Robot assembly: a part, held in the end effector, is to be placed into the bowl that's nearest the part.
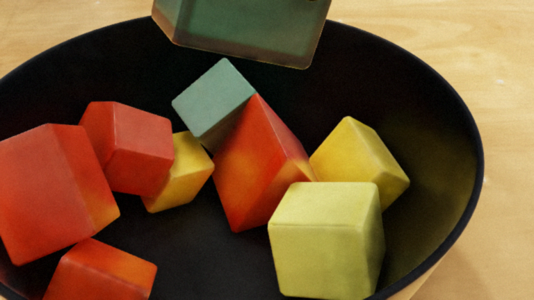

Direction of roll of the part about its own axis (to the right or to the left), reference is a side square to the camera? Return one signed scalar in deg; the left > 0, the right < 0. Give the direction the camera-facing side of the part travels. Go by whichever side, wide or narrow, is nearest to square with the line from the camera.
-23.9
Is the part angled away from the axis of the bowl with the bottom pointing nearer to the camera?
Yes
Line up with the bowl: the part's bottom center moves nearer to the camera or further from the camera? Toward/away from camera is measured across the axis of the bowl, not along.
Further
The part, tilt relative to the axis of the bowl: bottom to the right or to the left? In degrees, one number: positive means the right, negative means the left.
-18.5
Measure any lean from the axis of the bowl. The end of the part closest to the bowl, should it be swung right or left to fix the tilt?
It should be swung right.
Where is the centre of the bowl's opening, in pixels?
x=219, y=109
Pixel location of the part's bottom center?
x=229, y=43
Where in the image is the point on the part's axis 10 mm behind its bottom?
x=238, y=9
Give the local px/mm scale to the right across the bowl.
3.0
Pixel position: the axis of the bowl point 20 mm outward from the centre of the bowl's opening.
x=216, y=56
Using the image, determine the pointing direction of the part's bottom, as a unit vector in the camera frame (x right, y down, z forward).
[-0.30, 0.88, 0.38]
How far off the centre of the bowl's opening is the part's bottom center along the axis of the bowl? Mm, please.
29.9 mm
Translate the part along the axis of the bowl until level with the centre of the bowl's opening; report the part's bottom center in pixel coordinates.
x=233, y=128
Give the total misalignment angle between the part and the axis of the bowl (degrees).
23.1
